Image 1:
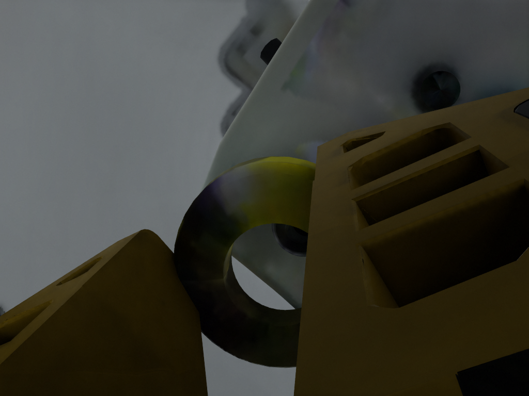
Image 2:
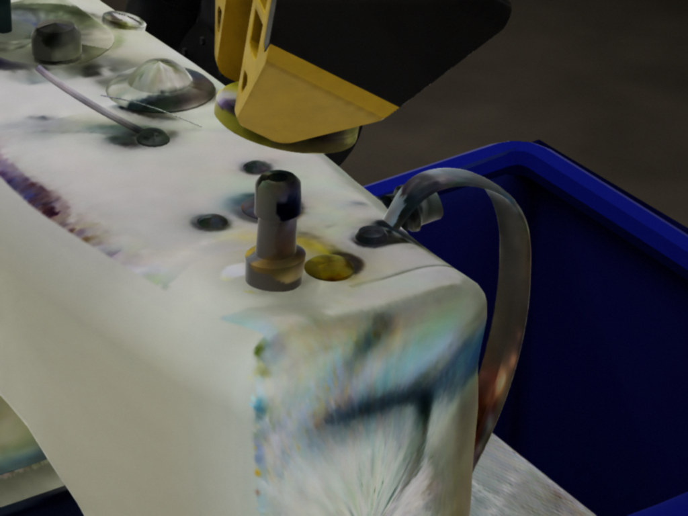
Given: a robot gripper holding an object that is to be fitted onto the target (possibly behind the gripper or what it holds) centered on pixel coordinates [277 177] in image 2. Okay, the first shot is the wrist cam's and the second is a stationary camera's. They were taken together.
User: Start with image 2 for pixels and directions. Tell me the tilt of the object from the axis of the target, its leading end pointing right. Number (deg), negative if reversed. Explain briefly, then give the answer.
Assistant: Leading end at (285, 125)
10 mm back along its center line: (292, 89)
If it were straight, that would be at (285, 89)
The difference has a component of 6.9 px right
At about 3.96 px/mm, that's 6.9 / 3.96 = 1.7 mm
Its back end leans asin(1.7 / 10) = 10° that way, so its leading end points left
So: -10
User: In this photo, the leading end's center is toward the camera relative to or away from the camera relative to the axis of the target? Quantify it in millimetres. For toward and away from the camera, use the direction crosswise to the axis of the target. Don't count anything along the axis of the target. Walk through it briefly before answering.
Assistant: Image 2: leading end at (285, 125), target at (277, 177)
Image 1: leading end at (279, 261), target at (299, 229)
Let g be the gap along the axis, d the offset away from image 2's camera, and s the offset to the right in image 2
s ≈ 1.9 mm
In image 2 it looks 13.2 mm out along the axis: 0.9 g + 0.44 d = 13.2
In image 1 it looks 6.4 mm out along the axis: 0.28 g - 0.76 d + 0.59 s = 6.4
Solving: g = 15.3 mm, d = -1.3 mm
So: Toward, 1.3 mm
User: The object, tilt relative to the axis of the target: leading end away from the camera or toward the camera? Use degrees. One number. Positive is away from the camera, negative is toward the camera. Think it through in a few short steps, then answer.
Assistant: If it were straight, the object would be seen about 65° from end-on
It's seen about 68° from end-on
Its back end leans 68 - 65 = 3° away from the camera, so its leading end points toward the camera
So: -3
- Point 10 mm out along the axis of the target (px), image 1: (289, 241)
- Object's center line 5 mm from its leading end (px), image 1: (276, 275)
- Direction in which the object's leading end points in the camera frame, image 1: [0.14, -0.32, 0.94]
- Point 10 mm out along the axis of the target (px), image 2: (277, 142)
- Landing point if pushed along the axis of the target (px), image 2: (284, 179)
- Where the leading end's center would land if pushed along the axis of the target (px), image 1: (295, 240)
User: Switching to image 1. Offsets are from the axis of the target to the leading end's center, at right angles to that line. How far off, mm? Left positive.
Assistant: 0.6 mm
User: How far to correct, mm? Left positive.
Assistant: -0.6 mm
